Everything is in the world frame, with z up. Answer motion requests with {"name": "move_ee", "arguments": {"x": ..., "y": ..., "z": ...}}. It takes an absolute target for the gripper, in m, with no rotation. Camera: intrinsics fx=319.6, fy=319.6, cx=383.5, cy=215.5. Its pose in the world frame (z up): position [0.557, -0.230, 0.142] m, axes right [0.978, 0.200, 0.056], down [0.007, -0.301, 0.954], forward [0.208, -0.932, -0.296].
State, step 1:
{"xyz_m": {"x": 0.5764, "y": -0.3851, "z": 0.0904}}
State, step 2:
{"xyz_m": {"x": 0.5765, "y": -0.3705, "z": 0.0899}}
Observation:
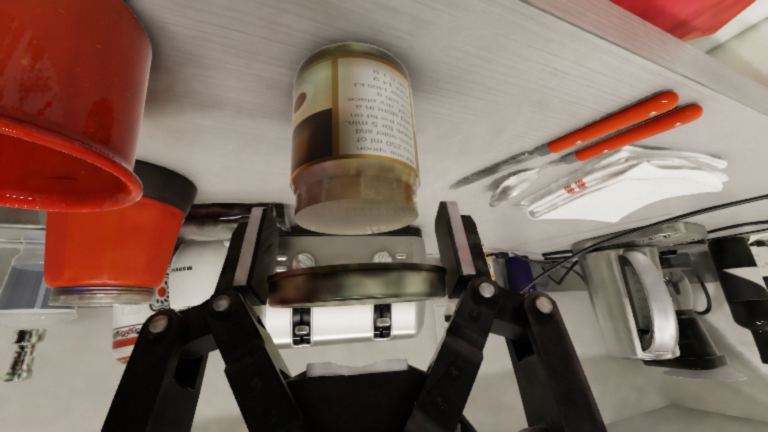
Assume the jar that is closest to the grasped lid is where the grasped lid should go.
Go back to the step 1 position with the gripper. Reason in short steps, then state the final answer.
Now at {"x": 0.5765, "y": -0.3705, "z": 0.0899}
Move by {"x": -0.0001, "y": -0.0146, "z": 0.0005}
x: 0.5765 - 0.0001 = 0.5764
y: -0.3705 - 0.0146 = -0.3851
z: 0.0899 + 0.0005 = 0.0904
Answer: {"name": "move_ee", "arguments": {"x": 0.5764, "y": -0.3851, "z": 0.0904}}
